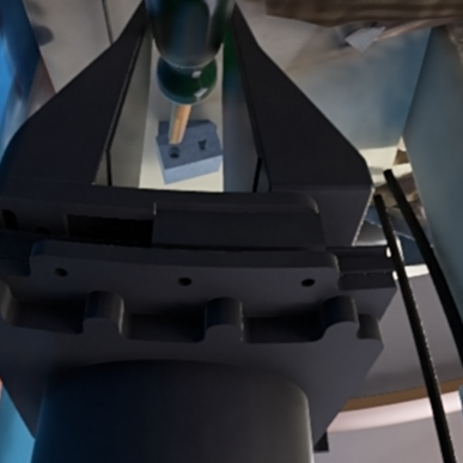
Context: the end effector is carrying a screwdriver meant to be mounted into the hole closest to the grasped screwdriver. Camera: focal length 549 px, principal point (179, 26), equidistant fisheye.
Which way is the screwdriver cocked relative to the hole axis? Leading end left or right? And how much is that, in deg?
0°
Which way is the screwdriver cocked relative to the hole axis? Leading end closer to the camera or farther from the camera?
farther
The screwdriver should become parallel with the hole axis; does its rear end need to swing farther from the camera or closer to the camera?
farther
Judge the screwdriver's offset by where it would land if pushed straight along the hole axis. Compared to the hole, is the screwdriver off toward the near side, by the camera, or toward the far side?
Toward the far side, 5.5 mm.
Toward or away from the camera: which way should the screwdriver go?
Toward the camera
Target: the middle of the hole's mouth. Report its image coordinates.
(174, 152)
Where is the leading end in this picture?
(174, 142)
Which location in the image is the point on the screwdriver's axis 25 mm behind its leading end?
(174, 132)
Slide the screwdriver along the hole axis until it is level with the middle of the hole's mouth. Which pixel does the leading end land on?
(174, 142)
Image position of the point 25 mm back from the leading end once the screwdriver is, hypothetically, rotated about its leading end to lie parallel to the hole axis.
(174, 128)
